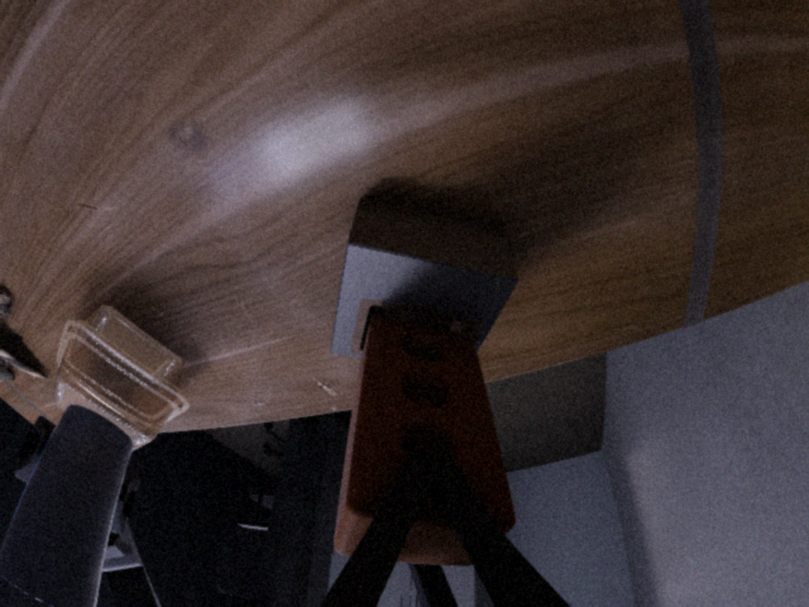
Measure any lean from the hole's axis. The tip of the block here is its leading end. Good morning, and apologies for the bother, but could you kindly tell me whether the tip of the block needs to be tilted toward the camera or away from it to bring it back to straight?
Toward
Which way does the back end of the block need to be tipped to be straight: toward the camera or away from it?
The back end needs to be tipped away from the camera.
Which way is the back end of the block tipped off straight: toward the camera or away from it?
The back end is tipped toward the camera.
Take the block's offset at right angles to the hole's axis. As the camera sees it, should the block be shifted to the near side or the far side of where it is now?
the near side
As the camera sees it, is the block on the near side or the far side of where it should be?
the far side
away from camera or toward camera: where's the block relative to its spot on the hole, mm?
away from camera, 1.7 mm
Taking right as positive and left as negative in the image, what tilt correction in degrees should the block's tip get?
2.0°
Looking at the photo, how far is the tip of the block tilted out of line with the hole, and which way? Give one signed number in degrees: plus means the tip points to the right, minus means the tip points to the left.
-2.0°
